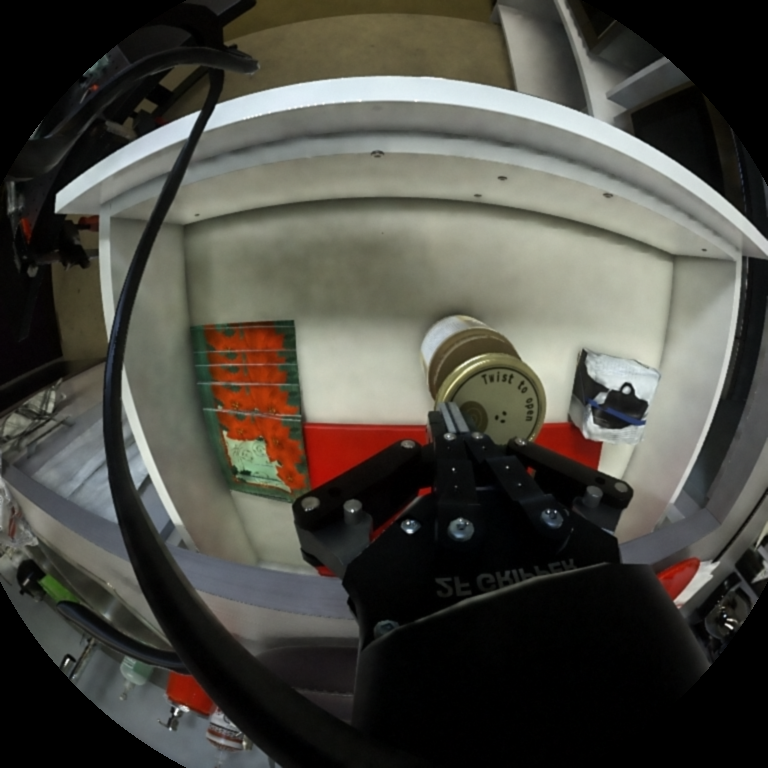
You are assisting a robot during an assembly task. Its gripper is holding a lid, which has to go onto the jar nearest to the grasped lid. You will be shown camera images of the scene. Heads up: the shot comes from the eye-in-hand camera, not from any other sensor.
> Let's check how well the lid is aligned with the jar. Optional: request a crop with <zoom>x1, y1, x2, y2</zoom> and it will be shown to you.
<zoom>380, 300, 560, 480</zoom>
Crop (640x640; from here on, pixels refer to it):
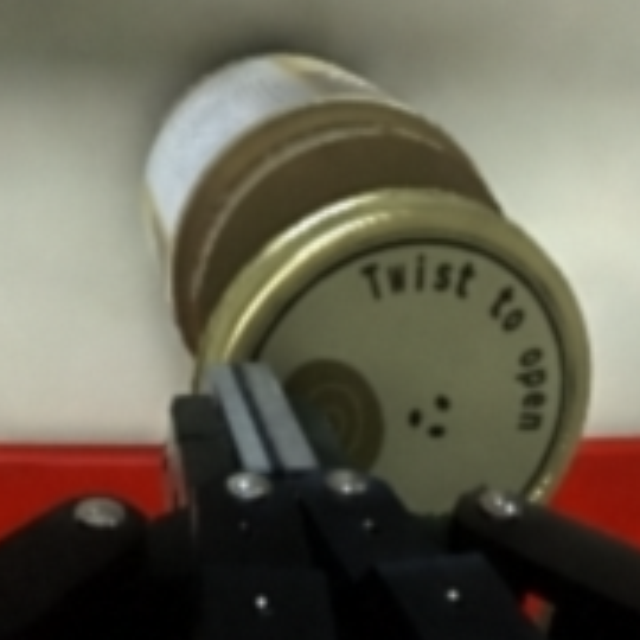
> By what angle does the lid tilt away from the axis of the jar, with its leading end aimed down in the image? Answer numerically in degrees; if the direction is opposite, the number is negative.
5
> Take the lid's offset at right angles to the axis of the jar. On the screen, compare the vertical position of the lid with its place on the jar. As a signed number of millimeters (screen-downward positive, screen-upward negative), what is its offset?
+7.0 mm
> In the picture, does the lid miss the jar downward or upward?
It misses downward in the picture.
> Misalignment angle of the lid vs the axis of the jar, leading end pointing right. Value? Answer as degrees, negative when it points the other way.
-1
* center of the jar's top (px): (365, 301)
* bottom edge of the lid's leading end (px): (367, 578)
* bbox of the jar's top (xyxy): [199, 134, 517, 449]
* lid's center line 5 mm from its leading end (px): (403, 406)
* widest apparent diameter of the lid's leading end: 413 px
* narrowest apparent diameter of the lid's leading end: 360 px
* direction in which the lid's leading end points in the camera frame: [0.01, -0.27, 0.96]
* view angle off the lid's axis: 29 degrees
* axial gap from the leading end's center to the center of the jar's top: 27.4 mm
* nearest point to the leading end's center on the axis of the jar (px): (409, 358)
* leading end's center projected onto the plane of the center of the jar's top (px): (352, 334)
